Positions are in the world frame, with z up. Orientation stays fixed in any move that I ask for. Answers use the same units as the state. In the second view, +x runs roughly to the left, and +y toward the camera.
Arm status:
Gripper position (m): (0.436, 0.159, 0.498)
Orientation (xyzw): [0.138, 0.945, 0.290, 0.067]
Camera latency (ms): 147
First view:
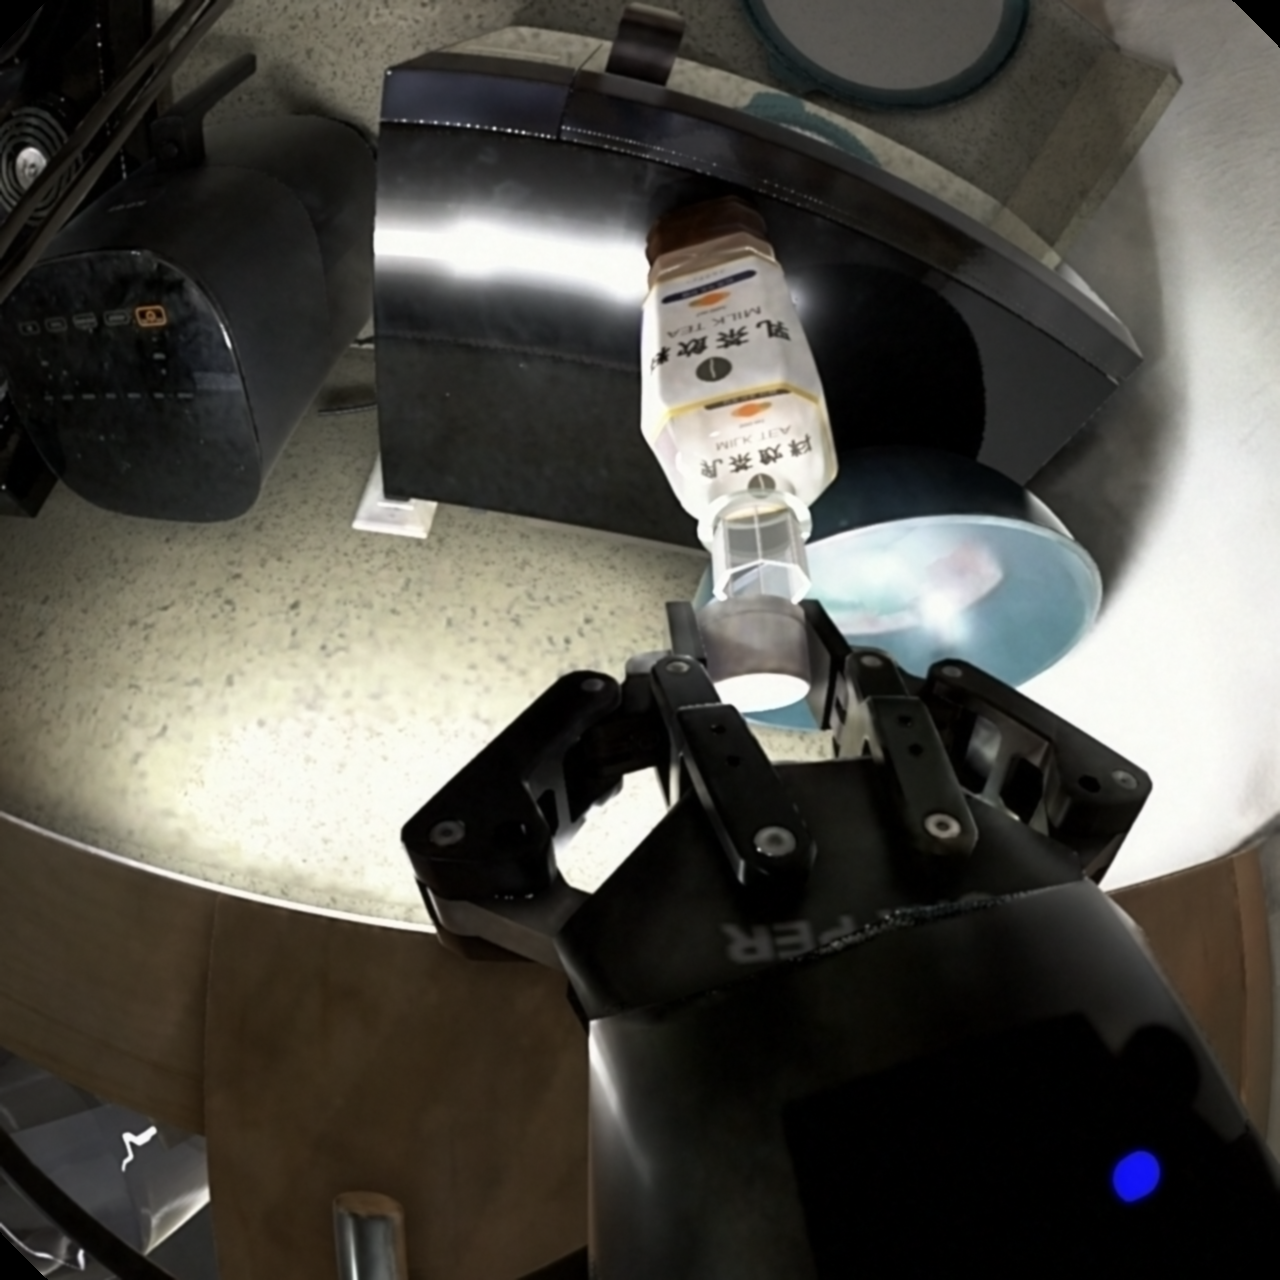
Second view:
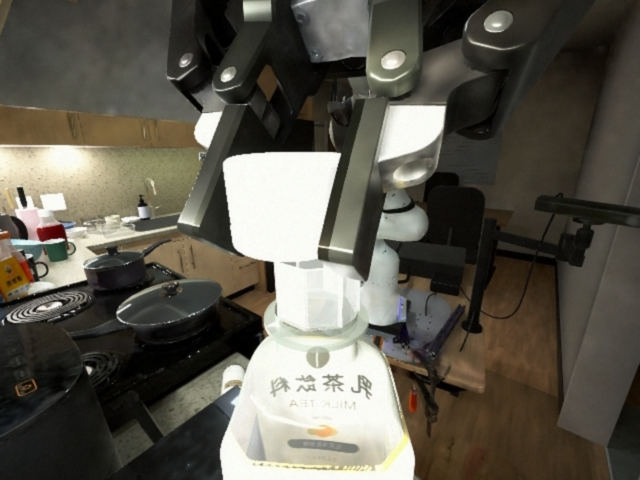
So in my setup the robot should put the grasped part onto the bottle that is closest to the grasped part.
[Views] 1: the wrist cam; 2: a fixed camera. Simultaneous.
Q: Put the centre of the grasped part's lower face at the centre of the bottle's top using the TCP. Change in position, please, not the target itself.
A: (-0.006, -0.005, -0.006)
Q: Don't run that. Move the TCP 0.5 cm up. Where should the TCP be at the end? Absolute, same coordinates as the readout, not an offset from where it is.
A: (0.436, 0.159, 0.503)
